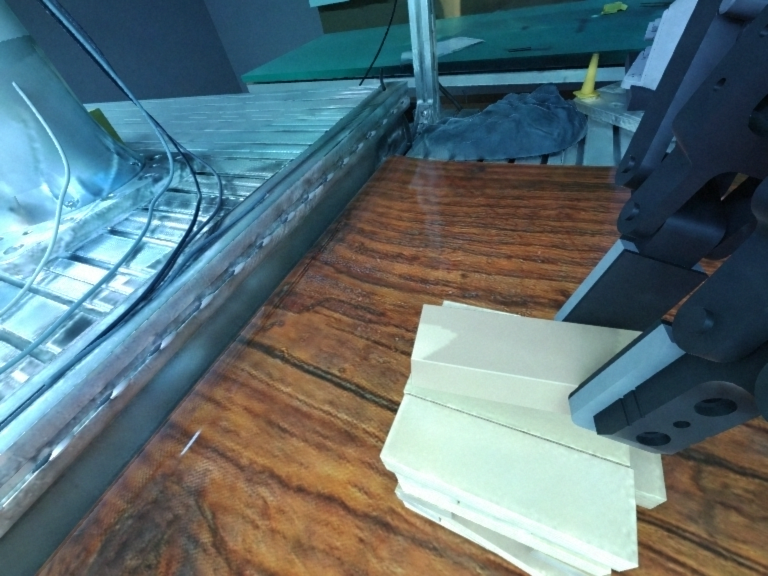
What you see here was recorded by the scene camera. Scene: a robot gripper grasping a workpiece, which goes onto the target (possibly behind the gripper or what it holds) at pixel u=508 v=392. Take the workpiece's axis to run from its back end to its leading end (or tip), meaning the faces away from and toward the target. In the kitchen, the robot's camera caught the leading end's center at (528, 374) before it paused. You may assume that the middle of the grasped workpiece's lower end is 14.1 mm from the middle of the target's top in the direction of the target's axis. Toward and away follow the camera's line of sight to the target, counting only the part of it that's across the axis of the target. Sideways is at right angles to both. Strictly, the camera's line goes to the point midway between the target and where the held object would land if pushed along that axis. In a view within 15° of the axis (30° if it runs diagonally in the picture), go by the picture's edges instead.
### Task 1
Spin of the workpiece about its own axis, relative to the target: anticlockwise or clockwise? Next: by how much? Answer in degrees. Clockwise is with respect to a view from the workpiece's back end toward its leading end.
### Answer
anticlockwise, 10 degrees
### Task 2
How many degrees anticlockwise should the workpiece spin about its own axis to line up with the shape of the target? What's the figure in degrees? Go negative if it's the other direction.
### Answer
-10
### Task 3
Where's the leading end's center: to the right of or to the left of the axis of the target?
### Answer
right
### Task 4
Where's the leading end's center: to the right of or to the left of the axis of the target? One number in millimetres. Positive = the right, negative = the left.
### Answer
4.6
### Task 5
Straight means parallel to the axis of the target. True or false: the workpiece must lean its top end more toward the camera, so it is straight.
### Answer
True
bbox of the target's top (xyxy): [402, 339, 632, 468]
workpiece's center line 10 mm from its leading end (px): (535, 356)
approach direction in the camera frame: [0.17, 0.69, 0.71]
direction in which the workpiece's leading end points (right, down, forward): [0.06, 0.76, 0.65]
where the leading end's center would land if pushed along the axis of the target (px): (522, 394)
